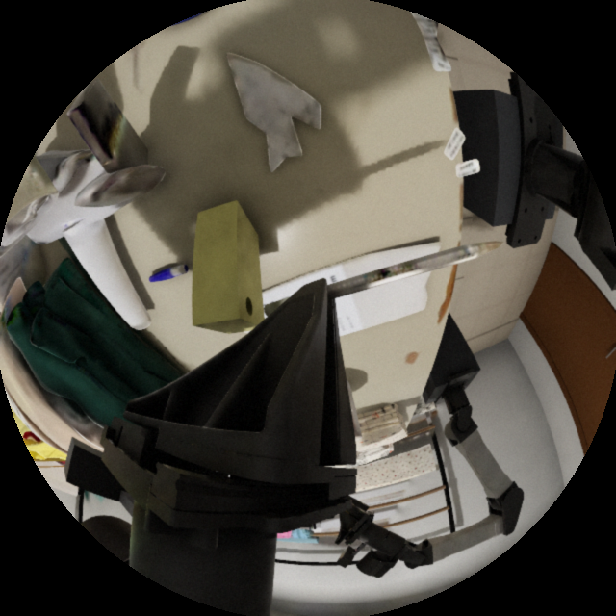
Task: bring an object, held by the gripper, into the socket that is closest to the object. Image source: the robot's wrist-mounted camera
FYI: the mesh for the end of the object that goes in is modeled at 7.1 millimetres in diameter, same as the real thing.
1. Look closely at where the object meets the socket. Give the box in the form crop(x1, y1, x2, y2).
crop(200, 260, 300, 360)
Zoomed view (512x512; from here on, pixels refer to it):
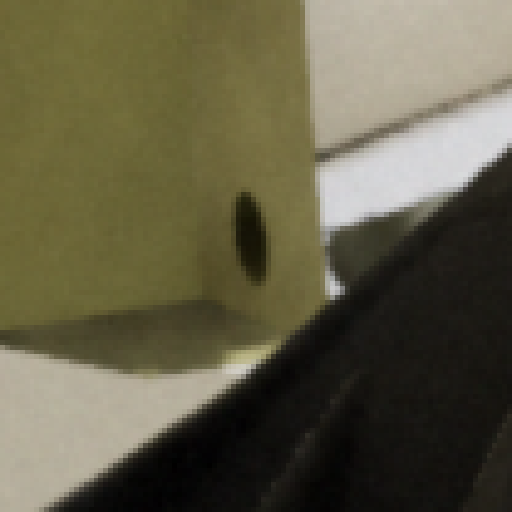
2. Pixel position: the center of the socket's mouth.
(251, 238)
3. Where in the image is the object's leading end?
(347, 260)
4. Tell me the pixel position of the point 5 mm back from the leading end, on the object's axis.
(384, 249)
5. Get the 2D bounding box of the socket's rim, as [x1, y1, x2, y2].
[233, 191, 268, 284]
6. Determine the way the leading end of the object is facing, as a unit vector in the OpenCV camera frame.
[-0.88, 0.25, 0.40]
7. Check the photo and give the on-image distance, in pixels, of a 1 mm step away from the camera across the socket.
3.0
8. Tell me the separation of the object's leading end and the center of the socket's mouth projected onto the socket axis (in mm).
9.8 mm
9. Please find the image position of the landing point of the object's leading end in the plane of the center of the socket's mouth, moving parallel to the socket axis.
(261, 274)
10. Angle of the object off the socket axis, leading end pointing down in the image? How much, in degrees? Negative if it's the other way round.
6.9
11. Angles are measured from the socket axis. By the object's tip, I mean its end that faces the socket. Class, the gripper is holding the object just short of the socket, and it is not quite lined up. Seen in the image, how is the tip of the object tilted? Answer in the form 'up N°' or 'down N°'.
down 6.9°
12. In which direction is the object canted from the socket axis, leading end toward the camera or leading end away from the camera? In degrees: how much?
Away, 19.9°
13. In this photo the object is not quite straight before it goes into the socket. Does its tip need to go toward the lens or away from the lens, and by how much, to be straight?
Toward the lens, 19.9°
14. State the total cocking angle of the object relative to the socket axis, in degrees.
21.0°
